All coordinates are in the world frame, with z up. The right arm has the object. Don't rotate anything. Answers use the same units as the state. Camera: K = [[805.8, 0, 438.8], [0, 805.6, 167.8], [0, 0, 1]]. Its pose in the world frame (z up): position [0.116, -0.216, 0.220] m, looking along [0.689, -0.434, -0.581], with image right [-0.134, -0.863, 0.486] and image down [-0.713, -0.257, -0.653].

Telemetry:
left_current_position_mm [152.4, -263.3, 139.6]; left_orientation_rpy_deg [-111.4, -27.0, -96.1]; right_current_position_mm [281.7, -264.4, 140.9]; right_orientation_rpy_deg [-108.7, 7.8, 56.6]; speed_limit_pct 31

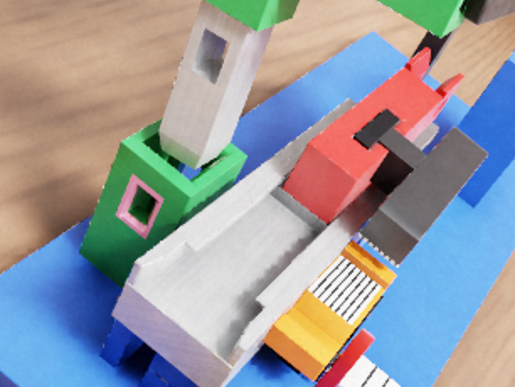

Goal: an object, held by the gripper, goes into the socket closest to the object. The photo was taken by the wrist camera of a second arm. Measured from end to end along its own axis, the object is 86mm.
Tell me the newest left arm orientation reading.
[-111.4, -27.0, -96.1]
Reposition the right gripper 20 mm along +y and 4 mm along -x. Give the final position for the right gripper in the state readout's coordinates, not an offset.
[277.7, -244.4, 140.9]
